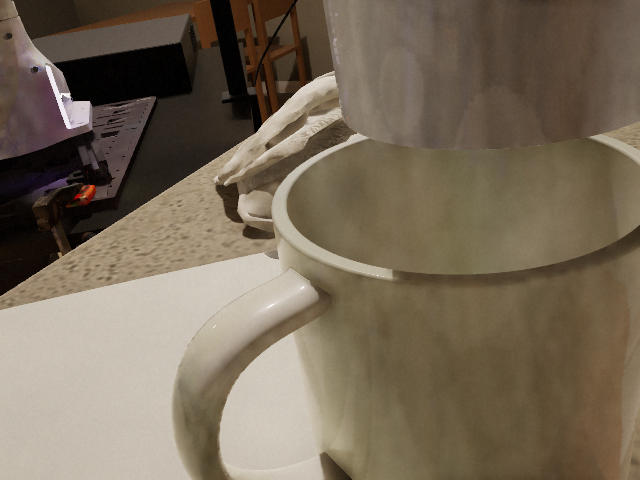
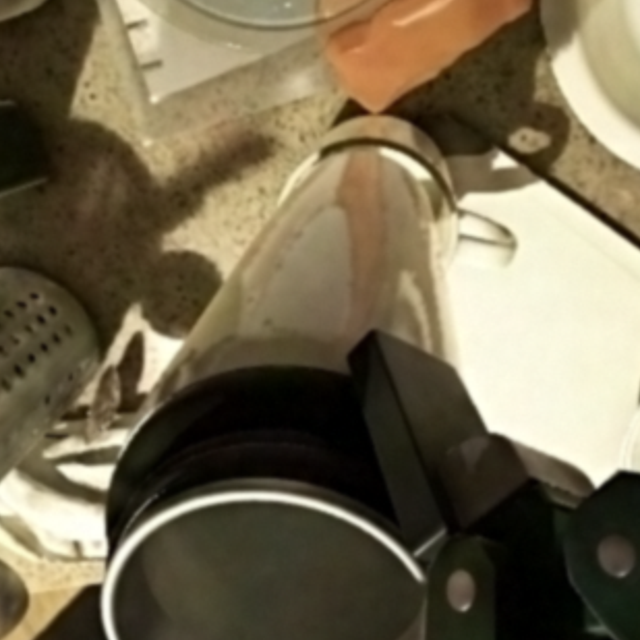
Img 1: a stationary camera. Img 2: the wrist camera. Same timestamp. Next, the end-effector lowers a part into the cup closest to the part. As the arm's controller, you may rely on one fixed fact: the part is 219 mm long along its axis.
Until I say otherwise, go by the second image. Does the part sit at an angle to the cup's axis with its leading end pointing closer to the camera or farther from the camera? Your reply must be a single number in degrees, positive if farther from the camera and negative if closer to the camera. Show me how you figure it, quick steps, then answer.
Leading end at [359, 224]
50 mm back along its center line: [351, 260]
If it were straight, that would be at [349, 258]
The difference has a component of 1.9 px farther from the camera
At about 2.38 px/mm, that's 1.9 / 2.38 = 0.8 mm
Its rear end leans asin(0.8 / 50) = 1° that way, so its leading end points closer to the camera
Answer: -1
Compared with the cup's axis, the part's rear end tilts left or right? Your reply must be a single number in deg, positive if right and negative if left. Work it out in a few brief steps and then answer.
Leading end at [359, 224]
50 mm back along its center line: [351, 260]
If it were straight, that would be at [349, 258]
The difference has a component of 2.3 px right
At about 2.52 px/mm, that's 2.3 / 2.52 = 0.9 mm
Its rear end leans asin(0.9 / 50) = 1° that way, so its leading end points left
Answer: 1
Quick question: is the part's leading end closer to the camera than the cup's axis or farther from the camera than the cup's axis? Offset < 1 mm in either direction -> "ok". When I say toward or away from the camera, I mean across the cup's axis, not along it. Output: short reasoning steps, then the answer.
The second image: leading end at [359, 224], cup at [366, 230]
The first image: leading end at [496, 92], cup at [456, 179]
Let g be the gap along the axis, d the offset away from the second image's camera, and s the offset to the right in the second image
s ≈ -4.1 mm
In the second image it looks -2.0 mm out along the axis: 0.28 g + 0.96 d + 0.02 s = -2.0
In the first image it looks 18.7 mm out along the axis: 0.91 g + 0.28 d - 0.29 s = 18.7
Solving: g = 21.8 mm, d = -8.4 mm
Answer: closer
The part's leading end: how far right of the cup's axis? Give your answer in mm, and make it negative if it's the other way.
-4.1
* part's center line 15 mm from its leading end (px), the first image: [495, 21]
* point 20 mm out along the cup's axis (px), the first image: [455, 99]
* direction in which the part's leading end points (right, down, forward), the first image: [0.16, 0.87, 0.47]
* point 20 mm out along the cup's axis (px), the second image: [363, 242]
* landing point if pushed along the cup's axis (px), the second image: [362, 213]
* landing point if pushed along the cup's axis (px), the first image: [494, 182]
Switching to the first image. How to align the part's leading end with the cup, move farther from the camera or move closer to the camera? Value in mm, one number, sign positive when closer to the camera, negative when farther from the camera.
-2.5
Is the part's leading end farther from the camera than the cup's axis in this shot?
no
